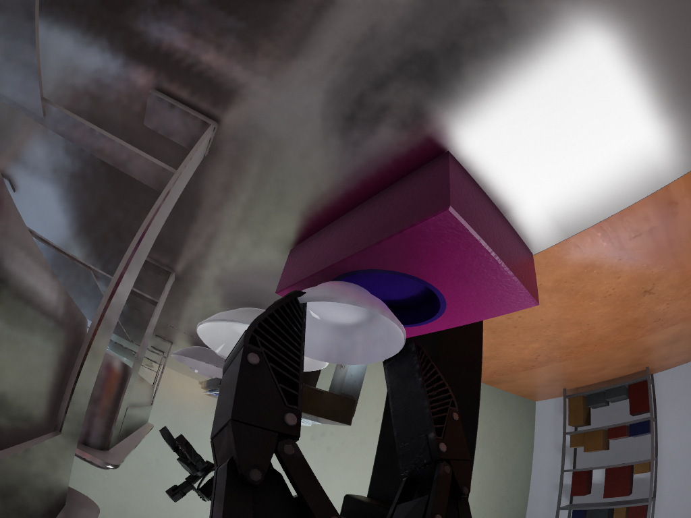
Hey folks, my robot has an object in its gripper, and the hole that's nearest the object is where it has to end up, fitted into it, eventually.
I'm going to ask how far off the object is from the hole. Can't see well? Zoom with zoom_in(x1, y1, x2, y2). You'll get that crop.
zoom_in(210, 110, 510, 410)
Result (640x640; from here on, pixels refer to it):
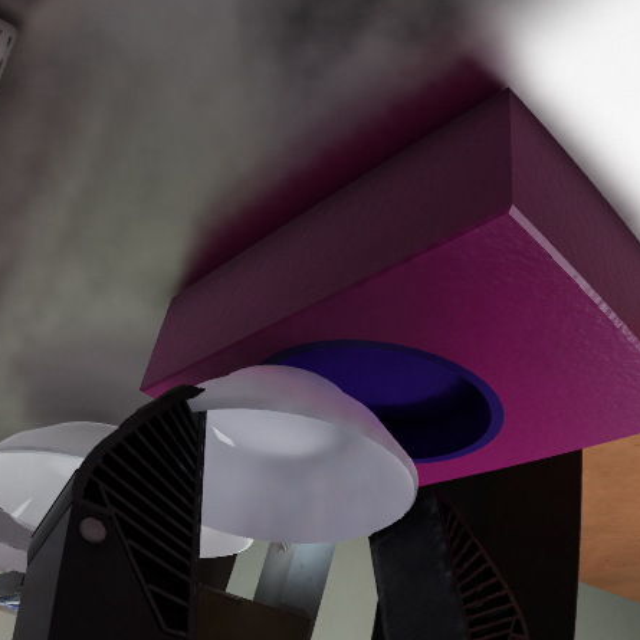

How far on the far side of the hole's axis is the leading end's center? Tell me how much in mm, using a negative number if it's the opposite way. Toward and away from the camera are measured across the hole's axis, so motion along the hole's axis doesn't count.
-6.8

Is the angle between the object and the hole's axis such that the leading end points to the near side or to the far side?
far side

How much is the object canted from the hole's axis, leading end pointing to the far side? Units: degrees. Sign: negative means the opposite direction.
7

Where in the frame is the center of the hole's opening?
[375, 411]

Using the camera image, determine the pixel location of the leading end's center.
[281, 406]

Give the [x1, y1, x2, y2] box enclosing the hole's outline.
[262, 347, 491, 459]

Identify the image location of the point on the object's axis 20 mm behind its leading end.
[272, 473]

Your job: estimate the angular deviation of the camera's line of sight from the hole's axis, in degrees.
63°

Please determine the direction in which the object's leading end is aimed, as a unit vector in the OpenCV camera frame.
[0.11, -0.75, 0.65]

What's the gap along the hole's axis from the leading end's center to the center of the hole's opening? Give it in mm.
7.2 mm

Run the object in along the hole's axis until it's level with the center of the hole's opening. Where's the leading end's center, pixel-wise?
[287, 382]
